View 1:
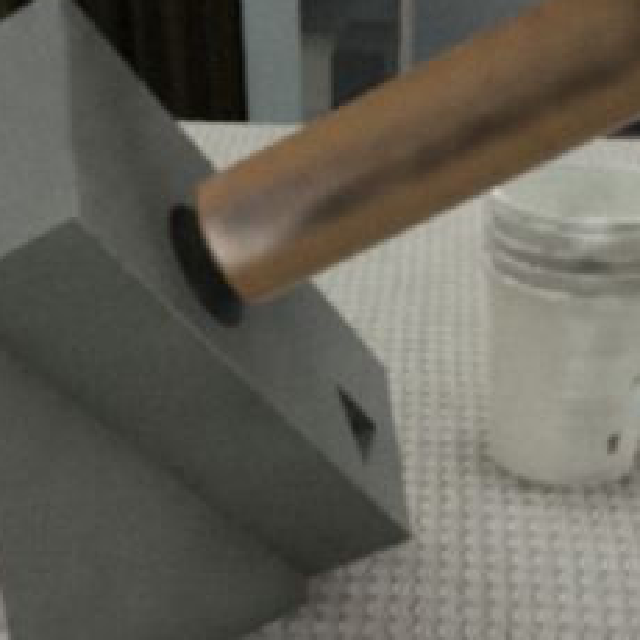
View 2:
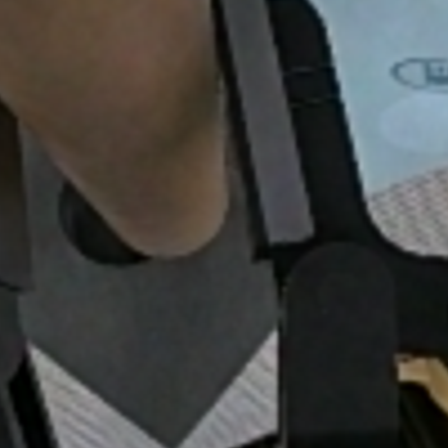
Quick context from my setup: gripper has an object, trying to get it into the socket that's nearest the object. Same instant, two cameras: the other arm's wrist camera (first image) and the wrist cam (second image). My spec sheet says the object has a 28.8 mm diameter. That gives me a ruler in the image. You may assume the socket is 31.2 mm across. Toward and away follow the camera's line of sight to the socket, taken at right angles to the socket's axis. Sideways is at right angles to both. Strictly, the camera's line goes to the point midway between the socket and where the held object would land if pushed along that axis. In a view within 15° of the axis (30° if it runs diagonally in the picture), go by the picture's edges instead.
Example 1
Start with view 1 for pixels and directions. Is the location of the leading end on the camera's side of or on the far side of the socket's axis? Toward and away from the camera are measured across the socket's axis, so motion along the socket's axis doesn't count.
camera's side
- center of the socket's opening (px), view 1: (207, 267)
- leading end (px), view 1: (227, 245)
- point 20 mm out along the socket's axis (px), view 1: (275, 232)
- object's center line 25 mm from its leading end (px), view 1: (319, 198)
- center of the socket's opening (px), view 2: (119, 207)
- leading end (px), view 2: (167, 200)
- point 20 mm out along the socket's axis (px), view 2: (109, 194)
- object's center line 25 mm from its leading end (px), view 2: (159, 182)
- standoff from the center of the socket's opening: 12.3 mm
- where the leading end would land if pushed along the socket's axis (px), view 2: (170, 207)
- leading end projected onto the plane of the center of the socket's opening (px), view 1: (185, 267)
